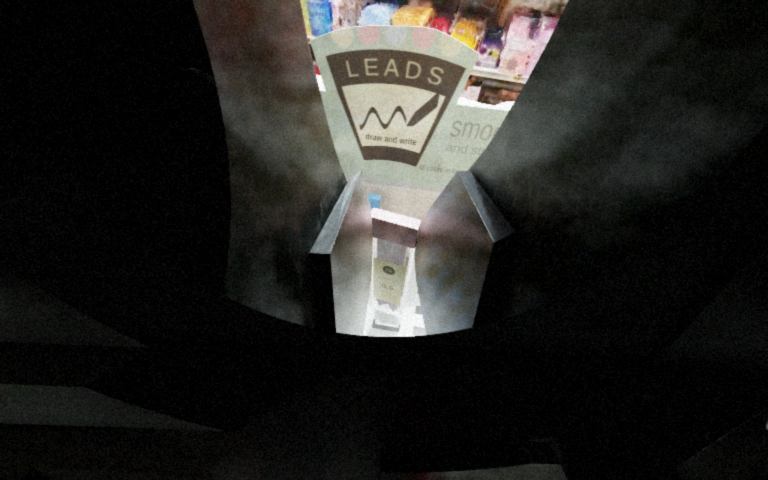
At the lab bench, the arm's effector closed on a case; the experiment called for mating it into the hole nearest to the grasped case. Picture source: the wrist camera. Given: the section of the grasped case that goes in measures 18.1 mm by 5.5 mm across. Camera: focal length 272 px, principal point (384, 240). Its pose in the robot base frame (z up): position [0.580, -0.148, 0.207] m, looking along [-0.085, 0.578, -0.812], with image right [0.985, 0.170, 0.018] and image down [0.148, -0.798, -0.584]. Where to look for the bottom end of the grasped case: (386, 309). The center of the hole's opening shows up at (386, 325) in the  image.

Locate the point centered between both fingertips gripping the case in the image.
(393, 226)
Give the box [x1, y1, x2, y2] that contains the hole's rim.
[372, 319, 400, 332]
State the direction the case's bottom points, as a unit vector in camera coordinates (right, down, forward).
[-0.03, 0.63, 0.78]
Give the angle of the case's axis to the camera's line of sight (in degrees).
25°
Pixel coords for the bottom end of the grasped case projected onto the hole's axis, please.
(387, 309)
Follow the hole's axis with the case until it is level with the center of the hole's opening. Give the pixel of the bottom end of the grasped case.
(385, 325)
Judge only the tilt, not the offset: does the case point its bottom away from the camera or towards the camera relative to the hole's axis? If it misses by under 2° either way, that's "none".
Towards
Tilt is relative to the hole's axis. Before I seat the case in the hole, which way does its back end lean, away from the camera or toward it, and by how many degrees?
Away from the camera, by 3 degrees.
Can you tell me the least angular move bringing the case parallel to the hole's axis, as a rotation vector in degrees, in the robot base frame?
[3, 0, 0]
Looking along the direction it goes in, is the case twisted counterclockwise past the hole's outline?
No.
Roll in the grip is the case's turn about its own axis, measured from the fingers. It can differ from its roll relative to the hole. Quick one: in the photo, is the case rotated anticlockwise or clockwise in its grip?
It's rotated clockwise in its grip.
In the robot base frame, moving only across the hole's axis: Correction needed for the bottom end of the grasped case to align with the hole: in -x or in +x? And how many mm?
+x, 0.4 mm
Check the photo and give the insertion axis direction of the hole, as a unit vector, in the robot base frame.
[0.00, 0.00, -1.00]
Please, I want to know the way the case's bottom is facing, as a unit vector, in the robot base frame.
[0.00, -0.06, -1.00]
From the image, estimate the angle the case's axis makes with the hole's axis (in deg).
3°
